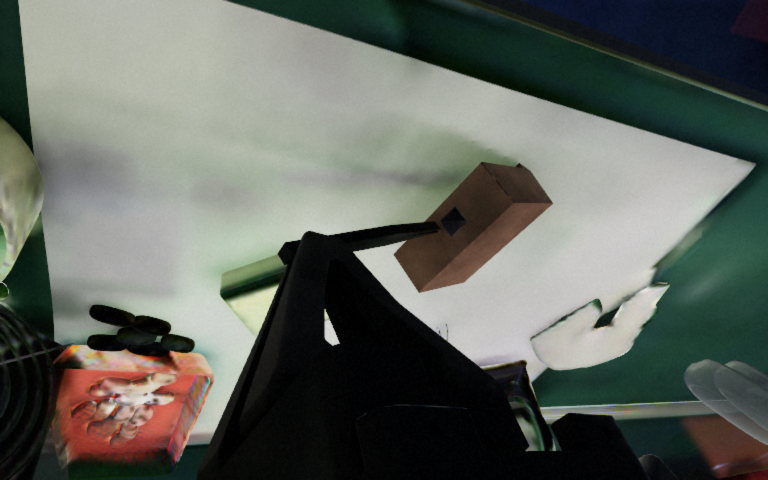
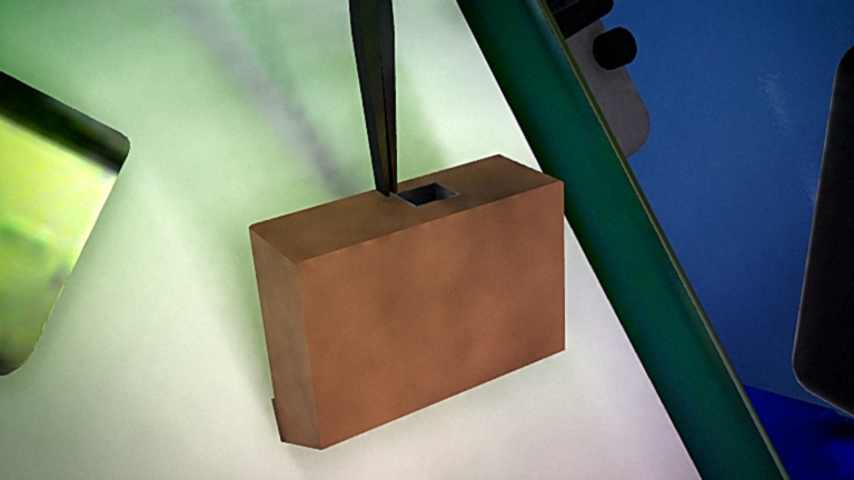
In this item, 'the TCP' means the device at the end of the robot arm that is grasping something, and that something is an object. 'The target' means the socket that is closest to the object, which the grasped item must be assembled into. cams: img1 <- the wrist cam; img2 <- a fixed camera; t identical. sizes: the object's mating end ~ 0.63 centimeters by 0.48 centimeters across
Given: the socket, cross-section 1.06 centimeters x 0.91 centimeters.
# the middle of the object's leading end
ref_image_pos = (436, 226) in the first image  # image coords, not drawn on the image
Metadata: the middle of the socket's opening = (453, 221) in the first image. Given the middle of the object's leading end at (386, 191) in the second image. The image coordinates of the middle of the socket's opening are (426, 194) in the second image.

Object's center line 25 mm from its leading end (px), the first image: (405, 232)
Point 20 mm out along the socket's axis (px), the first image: (429, 222)
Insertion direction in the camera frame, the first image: [0.63, -0.05, 0.77]
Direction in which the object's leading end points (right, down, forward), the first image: [0.62, -0.12, 0.78]
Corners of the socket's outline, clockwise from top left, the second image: (395, 194), (435, 182), (456, 194), (416, 206)
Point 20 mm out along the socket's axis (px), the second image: (420, 108)
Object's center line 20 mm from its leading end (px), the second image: (379, 107)
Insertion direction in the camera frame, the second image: [0.06, 0.91, 0.41]
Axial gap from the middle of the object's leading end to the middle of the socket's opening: 2 mm
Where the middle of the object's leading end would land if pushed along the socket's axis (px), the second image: (387, 198)
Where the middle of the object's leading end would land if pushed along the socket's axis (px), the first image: (438, 226)
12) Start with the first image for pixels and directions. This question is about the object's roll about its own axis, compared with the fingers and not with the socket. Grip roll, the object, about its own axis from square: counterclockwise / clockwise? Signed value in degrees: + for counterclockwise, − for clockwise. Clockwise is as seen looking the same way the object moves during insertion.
-3
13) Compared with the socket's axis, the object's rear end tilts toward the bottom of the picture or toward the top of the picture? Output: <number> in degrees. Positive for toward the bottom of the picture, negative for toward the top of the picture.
4
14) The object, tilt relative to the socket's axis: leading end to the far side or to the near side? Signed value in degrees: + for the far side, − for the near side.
1
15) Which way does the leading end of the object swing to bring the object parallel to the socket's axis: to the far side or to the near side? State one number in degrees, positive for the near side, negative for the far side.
1
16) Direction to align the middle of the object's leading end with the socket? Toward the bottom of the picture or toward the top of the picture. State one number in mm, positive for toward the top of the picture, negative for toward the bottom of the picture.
2
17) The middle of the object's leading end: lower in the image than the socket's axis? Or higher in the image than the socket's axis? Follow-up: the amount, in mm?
2 mm lower
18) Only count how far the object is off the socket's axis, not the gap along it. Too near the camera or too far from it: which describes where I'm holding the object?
Too far from it.
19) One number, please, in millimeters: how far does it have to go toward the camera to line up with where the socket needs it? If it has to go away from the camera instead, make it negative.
+8 mm
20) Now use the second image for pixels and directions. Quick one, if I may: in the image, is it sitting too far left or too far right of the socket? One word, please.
left
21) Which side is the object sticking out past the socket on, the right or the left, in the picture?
left
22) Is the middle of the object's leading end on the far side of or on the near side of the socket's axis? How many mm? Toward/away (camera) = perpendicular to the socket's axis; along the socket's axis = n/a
1 mm to the near side
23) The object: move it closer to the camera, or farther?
Farther
